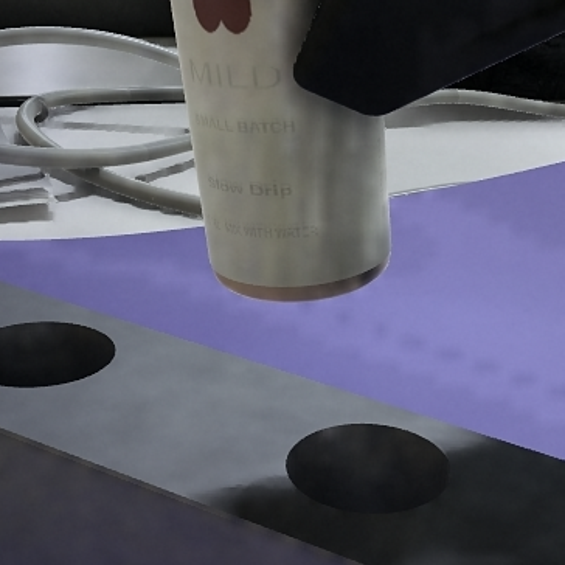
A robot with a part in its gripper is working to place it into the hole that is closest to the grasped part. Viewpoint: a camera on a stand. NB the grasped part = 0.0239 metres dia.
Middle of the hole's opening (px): [369, 465]
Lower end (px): [303, 270]
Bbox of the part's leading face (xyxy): [215, 238, 390, 307]
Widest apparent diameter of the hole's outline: 166 px
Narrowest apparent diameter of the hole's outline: 89 px
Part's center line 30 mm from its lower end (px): [279, 39]
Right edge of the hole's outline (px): [451, 469]
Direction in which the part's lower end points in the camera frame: [0.02, 0.88, 0.48]
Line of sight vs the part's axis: 67 deg
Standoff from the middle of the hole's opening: 32.4 mm
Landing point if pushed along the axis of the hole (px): [296, 473]
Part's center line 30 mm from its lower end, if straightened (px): [312, 39]
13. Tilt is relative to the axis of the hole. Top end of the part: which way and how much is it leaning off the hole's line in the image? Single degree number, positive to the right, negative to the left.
-7°
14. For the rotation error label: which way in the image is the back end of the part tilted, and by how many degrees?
Left, 7°
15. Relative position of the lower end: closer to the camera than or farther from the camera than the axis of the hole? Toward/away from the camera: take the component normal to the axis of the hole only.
Closer
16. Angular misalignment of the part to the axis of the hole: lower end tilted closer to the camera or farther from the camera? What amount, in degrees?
Farther, 1 deg
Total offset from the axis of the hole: 11.3 mm
